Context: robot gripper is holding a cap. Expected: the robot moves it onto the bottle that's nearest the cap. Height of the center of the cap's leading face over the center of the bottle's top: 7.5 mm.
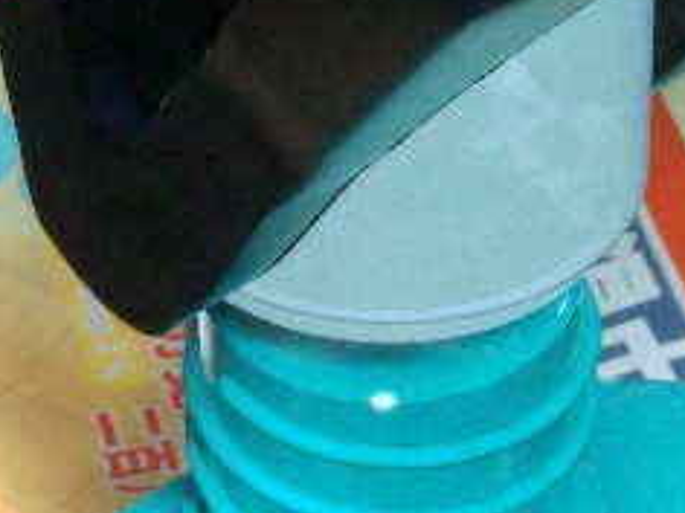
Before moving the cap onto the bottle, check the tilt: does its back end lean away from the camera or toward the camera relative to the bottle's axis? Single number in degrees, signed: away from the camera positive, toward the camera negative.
5.5
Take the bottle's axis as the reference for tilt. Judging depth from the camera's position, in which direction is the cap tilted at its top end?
Away from the camera's position
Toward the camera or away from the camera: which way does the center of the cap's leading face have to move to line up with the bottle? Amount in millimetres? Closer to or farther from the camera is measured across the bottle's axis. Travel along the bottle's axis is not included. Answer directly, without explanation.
away, 2.6 mm
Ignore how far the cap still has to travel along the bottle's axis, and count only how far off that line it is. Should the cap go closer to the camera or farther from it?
Farther
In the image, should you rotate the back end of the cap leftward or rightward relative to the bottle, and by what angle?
Leftward, 1.7°
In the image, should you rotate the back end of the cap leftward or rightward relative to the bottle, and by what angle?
Leftward, 1.7°
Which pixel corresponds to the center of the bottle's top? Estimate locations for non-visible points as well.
(391,255)
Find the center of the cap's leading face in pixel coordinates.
(386,200)
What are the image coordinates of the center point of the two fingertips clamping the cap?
(352,133)
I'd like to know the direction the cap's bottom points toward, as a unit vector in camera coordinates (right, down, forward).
[-0.06, 0.81, 0.58]
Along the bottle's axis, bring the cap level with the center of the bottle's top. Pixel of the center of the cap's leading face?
(386,281)
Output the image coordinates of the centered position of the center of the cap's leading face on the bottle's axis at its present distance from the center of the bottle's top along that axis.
(390,174)
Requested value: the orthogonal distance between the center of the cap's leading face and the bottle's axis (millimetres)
2.6 mm
